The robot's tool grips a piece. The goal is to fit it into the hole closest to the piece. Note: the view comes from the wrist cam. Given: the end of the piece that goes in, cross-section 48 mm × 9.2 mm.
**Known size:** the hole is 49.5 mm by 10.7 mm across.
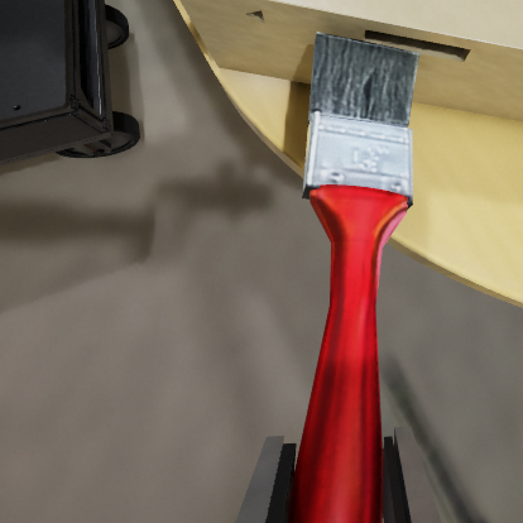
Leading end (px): (367, 48)
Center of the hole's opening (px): (416, 46)
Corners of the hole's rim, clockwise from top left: (364, 29), (471, 49), (463, 62), (363, 43)
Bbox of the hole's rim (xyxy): [363, 29, 471, 62]
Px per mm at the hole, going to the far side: 1.3
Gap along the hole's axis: 4 mm
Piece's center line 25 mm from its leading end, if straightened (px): (358, 96)
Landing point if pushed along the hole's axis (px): (369, 41)
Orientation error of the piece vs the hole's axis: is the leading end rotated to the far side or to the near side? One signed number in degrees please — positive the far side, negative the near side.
+8
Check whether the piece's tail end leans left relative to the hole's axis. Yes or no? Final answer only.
No
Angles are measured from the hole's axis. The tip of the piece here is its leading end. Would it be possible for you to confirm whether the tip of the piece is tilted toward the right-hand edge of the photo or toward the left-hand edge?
It is tilted toward the left-hand edge.
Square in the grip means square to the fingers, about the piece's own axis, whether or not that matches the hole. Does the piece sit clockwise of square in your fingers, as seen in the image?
Yes
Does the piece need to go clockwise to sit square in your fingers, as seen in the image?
No
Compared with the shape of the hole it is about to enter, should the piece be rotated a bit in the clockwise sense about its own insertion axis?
No
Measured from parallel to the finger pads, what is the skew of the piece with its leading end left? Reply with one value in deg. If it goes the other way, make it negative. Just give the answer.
-1
